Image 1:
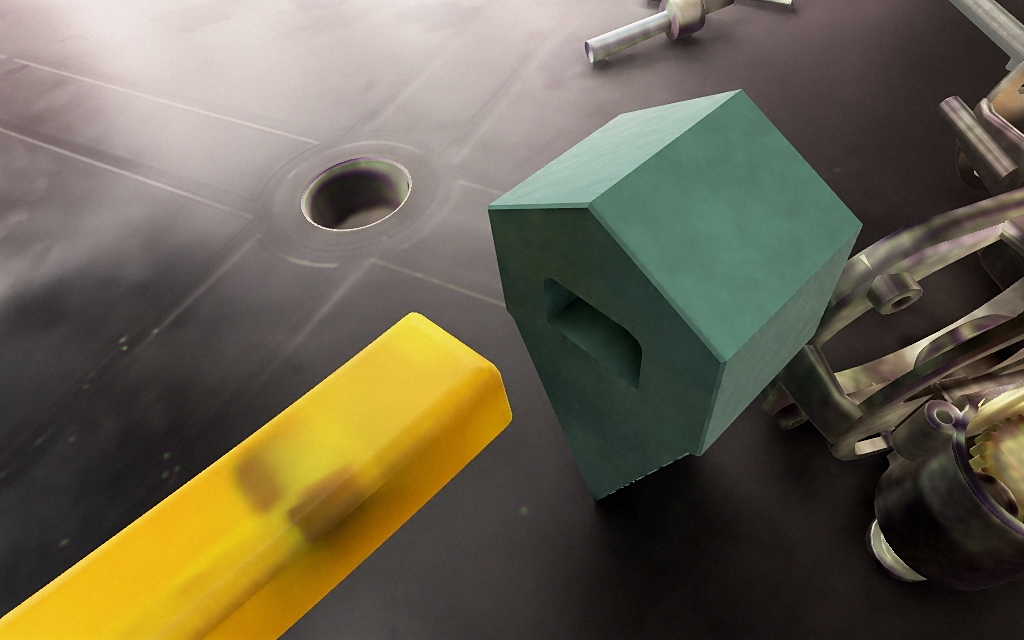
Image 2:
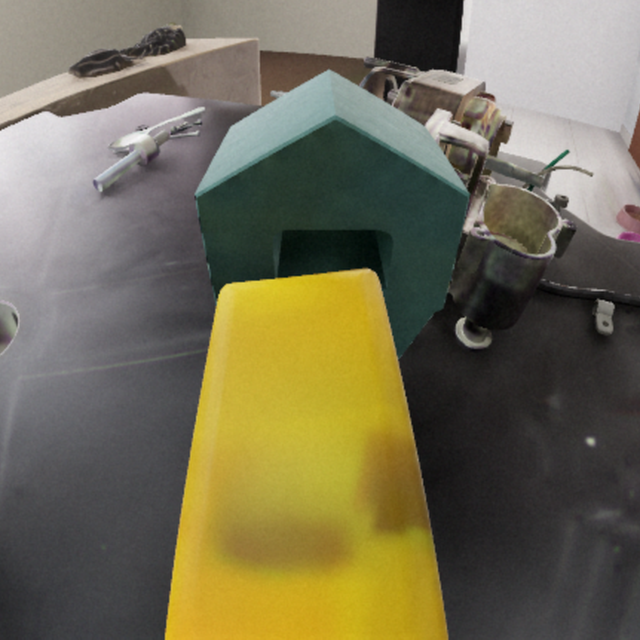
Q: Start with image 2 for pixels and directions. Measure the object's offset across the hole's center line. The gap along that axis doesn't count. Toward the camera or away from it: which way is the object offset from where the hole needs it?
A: Toward
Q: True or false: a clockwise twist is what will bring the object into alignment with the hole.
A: True
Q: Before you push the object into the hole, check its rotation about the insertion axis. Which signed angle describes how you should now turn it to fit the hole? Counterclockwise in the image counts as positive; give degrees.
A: -6°
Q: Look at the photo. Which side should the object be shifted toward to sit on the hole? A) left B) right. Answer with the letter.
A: B
